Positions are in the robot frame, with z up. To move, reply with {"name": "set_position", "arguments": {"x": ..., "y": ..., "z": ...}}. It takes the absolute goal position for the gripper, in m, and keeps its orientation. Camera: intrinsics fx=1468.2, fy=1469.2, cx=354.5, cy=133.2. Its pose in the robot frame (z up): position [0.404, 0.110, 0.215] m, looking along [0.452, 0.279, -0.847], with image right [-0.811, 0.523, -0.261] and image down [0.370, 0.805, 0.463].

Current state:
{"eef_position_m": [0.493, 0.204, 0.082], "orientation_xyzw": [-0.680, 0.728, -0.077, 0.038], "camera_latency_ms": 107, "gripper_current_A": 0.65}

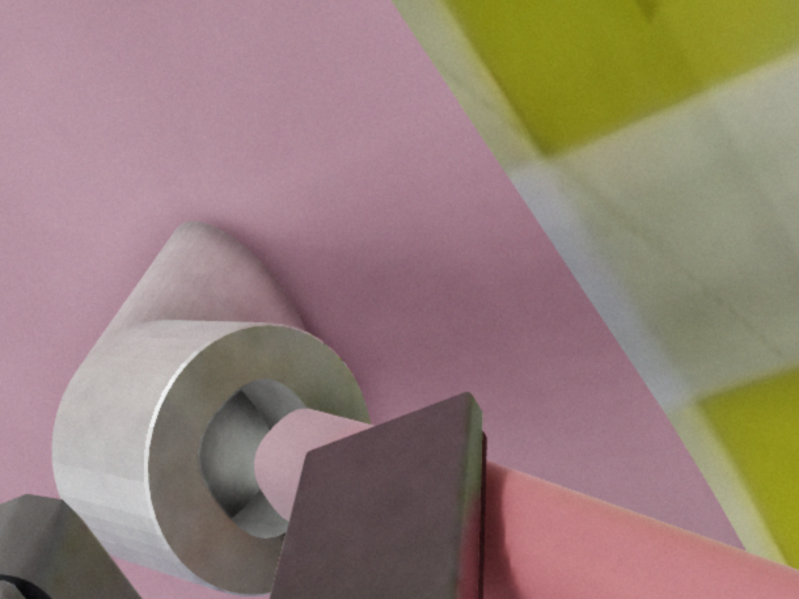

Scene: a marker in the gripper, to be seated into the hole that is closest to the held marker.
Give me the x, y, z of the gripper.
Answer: [0.493, 0.204, 0.082]

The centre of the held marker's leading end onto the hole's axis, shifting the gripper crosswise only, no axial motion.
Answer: {"name": "set_position", "arguments": {"x": 0.492, "y": 0.205, "z": 0.081}}

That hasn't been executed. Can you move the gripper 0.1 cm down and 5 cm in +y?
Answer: {"name": "set_position", "arguments": {"x": 0.493, "y": 0.254, "z": 0.081}}
